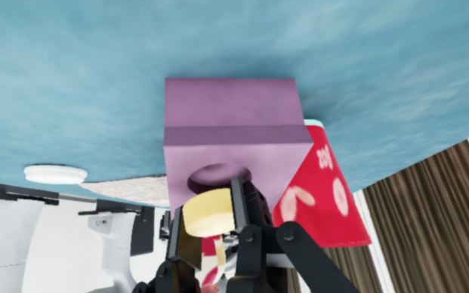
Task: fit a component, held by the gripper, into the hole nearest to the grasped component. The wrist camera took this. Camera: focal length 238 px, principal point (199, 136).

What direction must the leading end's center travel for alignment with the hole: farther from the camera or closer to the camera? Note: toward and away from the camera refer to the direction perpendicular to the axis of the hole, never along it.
closer
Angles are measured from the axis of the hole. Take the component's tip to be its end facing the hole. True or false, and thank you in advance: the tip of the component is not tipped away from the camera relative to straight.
True
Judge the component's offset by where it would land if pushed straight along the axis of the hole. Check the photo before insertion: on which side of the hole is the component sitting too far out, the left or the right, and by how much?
The left, 7 mm
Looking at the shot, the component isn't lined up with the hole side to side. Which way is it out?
Left
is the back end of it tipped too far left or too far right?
right
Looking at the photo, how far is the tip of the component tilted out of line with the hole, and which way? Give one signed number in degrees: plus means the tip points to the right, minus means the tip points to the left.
-8°
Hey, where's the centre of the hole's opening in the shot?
(219, 181)
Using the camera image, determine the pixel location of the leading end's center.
(211, 201)
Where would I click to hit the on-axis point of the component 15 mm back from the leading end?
(217, 223)
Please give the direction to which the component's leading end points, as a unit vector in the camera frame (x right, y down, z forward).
[-0.20, -0.76, 0.62]
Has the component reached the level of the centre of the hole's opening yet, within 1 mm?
no
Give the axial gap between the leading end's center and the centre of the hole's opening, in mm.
12 mm
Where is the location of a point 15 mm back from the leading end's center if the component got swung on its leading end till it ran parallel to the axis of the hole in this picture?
(214, 223)
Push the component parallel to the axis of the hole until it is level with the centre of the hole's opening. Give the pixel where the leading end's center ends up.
(209, 184)
